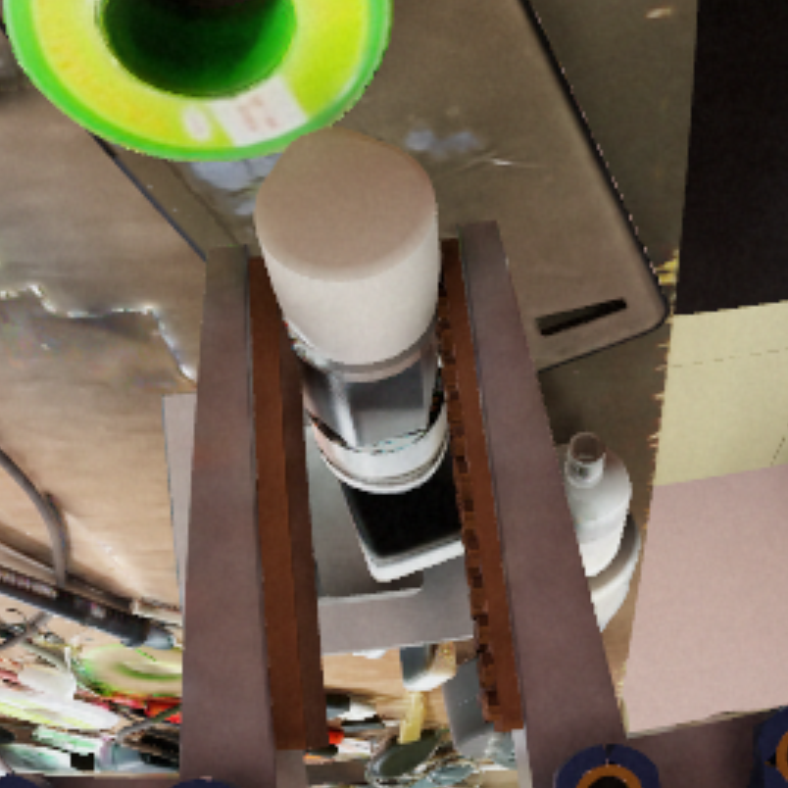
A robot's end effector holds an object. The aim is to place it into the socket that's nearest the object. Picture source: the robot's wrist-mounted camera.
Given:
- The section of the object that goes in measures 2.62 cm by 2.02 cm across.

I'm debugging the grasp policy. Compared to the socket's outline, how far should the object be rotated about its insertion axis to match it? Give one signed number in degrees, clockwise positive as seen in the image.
13°
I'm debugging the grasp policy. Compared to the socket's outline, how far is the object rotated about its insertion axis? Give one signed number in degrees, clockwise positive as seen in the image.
-13°
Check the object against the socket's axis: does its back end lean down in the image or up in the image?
up
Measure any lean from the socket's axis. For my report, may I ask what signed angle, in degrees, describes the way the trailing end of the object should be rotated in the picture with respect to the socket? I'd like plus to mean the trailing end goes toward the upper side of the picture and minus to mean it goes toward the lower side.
-17°
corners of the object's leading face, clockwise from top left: (325, 445), (430, 410), (488, 548), (376, 587)
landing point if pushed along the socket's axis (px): (406, 498)
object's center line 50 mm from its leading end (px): (379, 345)
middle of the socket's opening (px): (348, 512)
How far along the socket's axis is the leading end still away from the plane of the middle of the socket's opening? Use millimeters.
Can't tell exactly from nearly end-on: roughly 0 to 10 mm. A side view would help.
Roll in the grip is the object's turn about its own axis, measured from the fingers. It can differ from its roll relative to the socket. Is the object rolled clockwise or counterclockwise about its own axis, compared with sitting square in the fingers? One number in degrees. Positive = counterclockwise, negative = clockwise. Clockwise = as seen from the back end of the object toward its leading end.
14
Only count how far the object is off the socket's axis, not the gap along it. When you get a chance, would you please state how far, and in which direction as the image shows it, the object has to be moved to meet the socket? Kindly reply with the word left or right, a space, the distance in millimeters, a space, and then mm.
left 9 mm
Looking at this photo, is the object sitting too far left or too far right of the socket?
It's sitting too far right.
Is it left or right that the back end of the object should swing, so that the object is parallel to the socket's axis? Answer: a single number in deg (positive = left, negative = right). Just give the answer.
-1
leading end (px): (404, 496)
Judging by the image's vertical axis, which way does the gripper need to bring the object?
Down
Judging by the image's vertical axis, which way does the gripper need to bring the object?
Down
